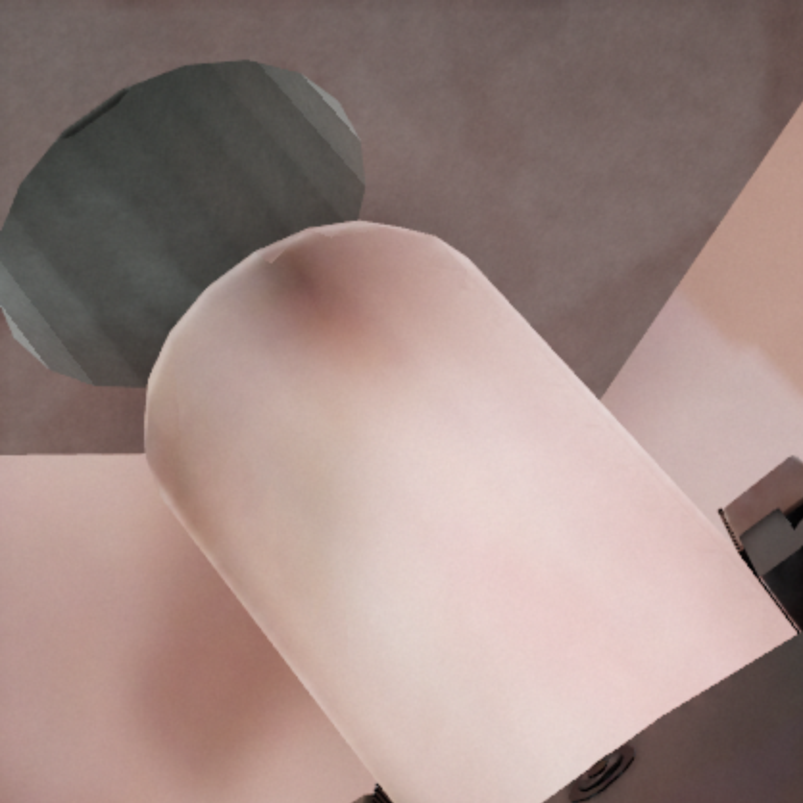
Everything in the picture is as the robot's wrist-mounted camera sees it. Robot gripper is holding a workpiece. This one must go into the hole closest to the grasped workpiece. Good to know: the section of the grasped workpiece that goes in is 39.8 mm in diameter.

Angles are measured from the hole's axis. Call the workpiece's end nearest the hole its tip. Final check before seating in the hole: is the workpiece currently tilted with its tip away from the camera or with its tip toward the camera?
It is tilted with its tip 2.3° away from the camera.
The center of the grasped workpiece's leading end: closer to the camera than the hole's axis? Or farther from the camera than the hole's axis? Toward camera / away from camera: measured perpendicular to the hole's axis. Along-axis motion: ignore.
Farther
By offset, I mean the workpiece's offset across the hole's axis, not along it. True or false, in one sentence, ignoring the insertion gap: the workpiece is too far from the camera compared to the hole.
True, it is too far from the camera.
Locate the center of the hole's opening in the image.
(192, 236)
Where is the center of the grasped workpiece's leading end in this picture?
(307, 366)
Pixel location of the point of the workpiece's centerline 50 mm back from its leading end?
(596, 711)
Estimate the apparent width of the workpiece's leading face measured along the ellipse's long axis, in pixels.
361 px
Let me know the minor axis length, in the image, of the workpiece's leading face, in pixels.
233 px
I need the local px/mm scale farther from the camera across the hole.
7.0
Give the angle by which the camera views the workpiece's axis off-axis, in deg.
52.4 deg
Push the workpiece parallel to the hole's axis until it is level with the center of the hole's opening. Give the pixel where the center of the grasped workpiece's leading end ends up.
(224, 265)
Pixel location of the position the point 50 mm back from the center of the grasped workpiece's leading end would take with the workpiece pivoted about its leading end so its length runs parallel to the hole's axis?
(596, 720)
